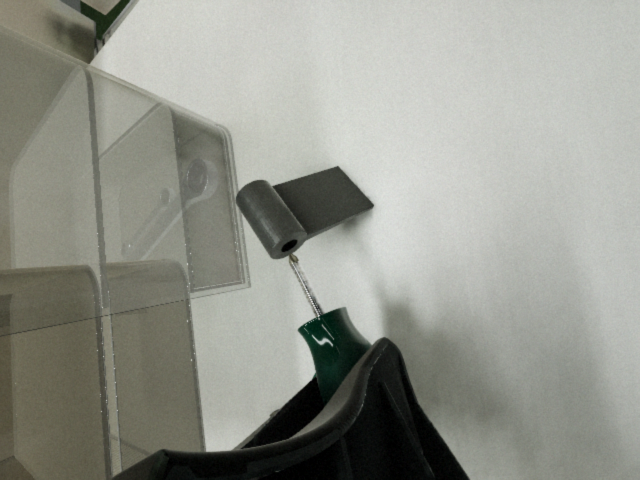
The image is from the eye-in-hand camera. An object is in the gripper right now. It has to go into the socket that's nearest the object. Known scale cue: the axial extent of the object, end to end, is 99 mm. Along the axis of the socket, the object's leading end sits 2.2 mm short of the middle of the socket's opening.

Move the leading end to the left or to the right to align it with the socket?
Right
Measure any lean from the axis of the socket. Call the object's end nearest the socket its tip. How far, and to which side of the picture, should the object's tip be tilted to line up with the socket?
8° to the left
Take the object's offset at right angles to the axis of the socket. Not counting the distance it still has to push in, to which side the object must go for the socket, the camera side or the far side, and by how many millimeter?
To the camera side, 6 mm.
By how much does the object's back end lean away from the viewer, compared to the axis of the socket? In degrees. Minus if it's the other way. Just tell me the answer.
2
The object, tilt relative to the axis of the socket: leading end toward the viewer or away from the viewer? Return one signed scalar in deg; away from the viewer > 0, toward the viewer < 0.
-2
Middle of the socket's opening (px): (289, 245)
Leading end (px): (290, 254)
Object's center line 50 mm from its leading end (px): (329, 334)
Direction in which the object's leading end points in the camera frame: [-0.45, -0.82, 0.34]
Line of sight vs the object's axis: 70°
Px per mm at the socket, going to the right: 1.8
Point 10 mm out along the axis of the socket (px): (298, 259)
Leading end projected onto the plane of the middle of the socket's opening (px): (288, 251)
